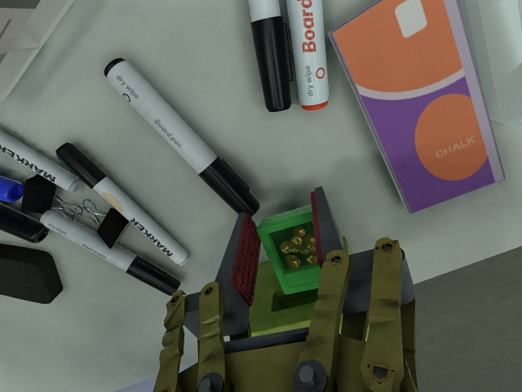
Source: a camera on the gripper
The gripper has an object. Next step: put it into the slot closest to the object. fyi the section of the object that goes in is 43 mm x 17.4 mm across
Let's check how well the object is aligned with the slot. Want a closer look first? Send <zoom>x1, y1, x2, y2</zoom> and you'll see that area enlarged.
<zoom>210, 190, 400, 380</zoom>
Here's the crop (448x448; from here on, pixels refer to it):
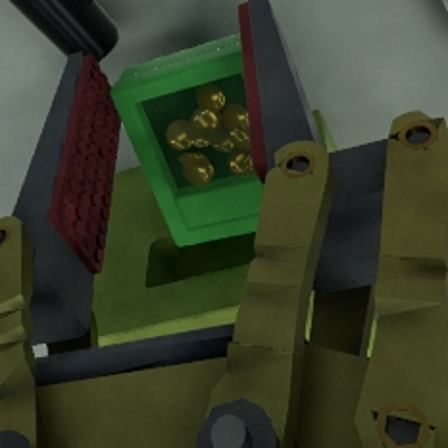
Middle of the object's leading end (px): (247, 218)
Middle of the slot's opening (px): (212, 247)
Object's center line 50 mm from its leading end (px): (187, 71)
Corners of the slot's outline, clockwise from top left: (150, 241), (279, 205), (284, 254), (144, 289)
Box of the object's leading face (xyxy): [177, 186, 320, 250]
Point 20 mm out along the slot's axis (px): (183, 201)
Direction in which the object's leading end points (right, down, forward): [0.38, 0.90, 0.23]
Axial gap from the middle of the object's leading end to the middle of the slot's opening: 2.5 mm
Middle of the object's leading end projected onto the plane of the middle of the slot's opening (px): (250, 223)
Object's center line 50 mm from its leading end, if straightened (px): (173, 91)

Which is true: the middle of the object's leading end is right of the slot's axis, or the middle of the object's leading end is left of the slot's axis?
Right

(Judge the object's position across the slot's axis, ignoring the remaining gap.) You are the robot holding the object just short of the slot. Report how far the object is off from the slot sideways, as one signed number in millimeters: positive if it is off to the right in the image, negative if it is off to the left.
+13.5 mm

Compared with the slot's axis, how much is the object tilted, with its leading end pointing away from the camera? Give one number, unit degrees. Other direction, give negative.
-8.4

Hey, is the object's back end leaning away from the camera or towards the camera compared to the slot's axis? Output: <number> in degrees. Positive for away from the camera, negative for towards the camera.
8.4

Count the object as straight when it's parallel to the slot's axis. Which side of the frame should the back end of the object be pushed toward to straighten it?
Left

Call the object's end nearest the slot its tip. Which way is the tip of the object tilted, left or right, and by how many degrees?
Left, 7.4 degrees

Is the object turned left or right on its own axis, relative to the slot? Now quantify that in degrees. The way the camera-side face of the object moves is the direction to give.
Left, 0.1 degrees

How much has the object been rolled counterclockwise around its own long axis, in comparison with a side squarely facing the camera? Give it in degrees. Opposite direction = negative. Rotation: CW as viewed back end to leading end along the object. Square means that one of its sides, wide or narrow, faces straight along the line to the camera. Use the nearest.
-15.5
